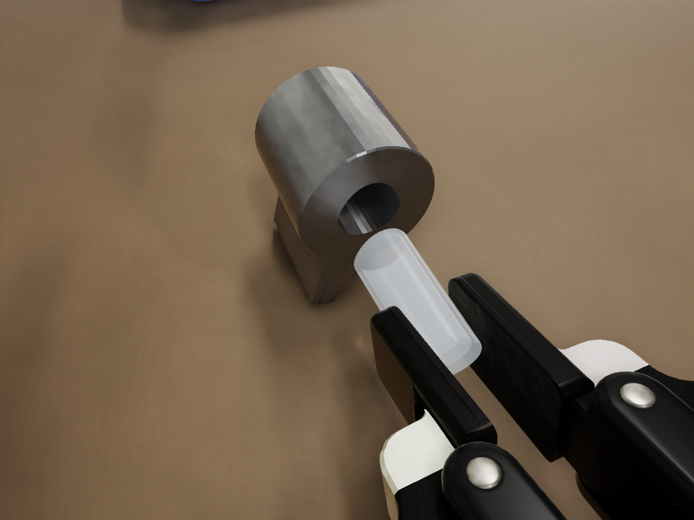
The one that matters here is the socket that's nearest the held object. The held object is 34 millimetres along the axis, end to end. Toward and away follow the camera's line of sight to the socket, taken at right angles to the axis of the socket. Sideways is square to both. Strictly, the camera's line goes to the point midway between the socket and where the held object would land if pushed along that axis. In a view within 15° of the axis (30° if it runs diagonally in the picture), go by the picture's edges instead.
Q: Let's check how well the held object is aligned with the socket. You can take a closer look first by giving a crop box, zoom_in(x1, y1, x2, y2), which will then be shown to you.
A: zoom_in(240, 120, 560, 440)
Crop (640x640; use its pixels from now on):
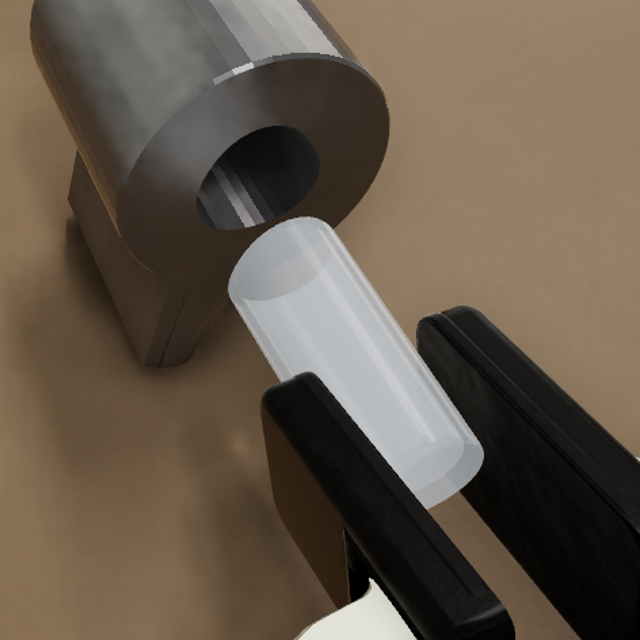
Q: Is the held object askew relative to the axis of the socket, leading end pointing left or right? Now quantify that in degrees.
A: left, 1°
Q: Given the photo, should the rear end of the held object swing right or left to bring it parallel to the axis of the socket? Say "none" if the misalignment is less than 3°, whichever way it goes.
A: none
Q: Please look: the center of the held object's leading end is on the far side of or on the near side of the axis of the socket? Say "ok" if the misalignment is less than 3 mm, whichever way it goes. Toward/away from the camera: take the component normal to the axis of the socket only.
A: ok
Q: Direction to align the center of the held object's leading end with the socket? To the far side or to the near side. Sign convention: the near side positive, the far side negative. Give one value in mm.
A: 1.3
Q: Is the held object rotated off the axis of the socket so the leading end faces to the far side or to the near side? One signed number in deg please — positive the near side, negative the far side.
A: 0
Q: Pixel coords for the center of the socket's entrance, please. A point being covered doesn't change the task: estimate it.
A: [259, 181]
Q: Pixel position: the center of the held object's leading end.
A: [284, 263]
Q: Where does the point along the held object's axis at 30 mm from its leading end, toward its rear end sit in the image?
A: [407, 454]
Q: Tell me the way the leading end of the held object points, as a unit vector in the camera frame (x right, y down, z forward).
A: [-0.40, -0.70, 0.59]
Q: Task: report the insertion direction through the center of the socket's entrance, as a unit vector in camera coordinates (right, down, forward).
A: [-0.39, -0.71, 0.58]
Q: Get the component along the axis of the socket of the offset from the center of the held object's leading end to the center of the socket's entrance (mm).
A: 12.5 mm
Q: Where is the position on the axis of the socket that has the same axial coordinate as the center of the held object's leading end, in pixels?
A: [300, 246]
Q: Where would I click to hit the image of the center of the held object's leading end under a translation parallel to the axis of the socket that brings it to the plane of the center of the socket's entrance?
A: [244, 197]
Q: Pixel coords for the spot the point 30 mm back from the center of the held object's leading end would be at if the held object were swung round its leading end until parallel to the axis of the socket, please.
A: [402, 457]
